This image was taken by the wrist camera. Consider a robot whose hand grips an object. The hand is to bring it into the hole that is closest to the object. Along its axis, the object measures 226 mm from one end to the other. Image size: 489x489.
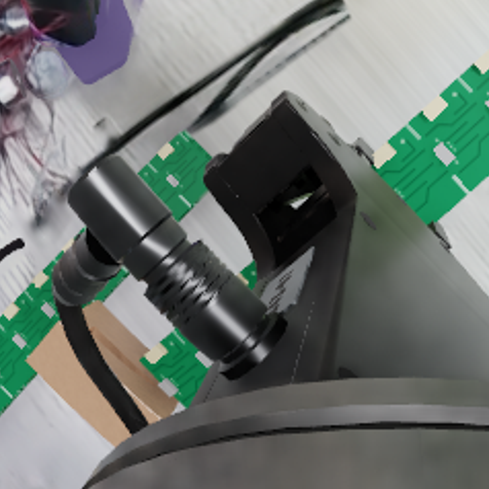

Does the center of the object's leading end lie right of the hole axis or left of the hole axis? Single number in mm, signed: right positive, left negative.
20.2

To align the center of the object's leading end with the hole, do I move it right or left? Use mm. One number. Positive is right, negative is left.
-20.2

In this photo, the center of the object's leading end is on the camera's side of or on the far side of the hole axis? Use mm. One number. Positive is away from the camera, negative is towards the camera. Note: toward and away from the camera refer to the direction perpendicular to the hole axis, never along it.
0.2

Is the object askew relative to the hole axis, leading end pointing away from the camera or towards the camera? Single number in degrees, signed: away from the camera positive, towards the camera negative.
12.6

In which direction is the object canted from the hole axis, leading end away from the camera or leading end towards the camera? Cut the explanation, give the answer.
Away
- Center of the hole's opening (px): (122, 358)
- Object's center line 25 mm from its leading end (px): (206, 357)
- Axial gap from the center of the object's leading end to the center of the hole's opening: 3.2 mm
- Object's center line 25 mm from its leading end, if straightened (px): (206, 348)
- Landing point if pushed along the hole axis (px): (160, 394)
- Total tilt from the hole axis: 13.4°
